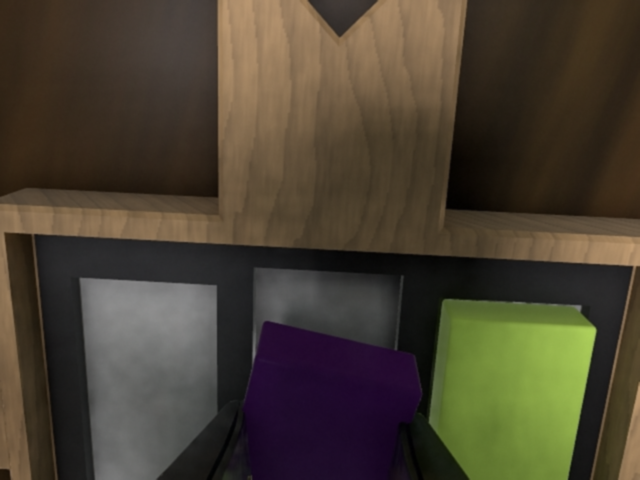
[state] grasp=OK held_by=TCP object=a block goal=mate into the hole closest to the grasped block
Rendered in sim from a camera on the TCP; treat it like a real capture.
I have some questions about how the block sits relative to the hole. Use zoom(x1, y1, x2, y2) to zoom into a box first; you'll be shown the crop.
zoom(150, 100, 530, 480)
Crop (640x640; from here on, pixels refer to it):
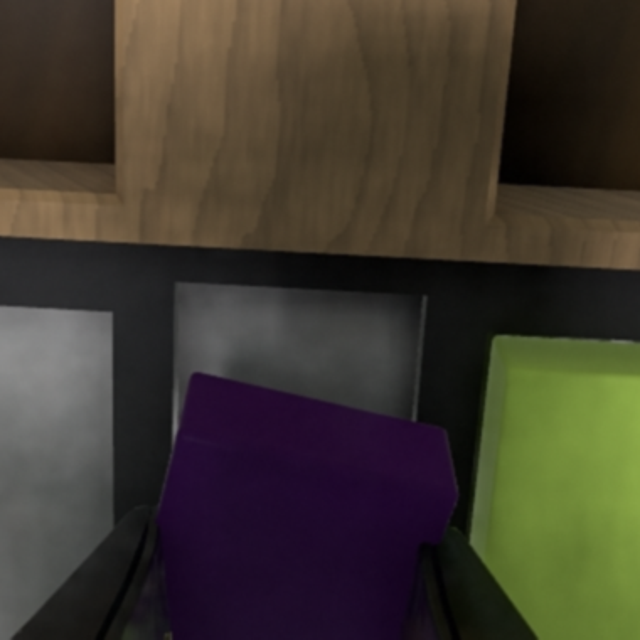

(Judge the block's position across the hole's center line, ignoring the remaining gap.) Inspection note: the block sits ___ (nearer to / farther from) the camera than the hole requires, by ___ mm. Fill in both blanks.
Farther from, 5 mm

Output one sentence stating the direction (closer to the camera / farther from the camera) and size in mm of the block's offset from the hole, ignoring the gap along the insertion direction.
The block is 5 mm farther from the camera.

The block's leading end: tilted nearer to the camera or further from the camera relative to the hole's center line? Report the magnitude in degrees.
Nearer, 8°

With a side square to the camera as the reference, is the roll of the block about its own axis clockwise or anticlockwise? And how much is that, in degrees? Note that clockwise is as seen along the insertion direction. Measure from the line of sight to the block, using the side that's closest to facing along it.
Clockwise, 12°

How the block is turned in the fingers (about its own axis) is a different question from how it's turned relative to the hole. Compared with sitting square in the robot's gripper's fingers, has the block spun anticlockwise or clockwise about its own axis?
Clockwise

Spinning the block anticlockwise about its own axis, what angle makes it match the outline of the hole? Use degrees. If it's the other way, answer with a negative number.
12

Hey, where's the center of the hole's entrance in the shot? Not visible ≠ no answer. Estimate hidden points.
[294, 404]

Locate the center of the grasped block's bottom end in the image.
[289, 499]

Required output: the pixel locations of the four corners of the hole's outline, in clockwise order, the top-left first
[173, 281], [428, 294], [408, 520], [170, 505]

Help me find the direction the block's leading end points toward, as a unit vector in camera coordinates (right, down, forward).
[0.04, -0.41, 0.91]

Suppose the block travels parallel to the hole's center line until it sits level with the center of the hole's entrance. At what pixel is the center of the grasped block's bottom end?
[293, 438]
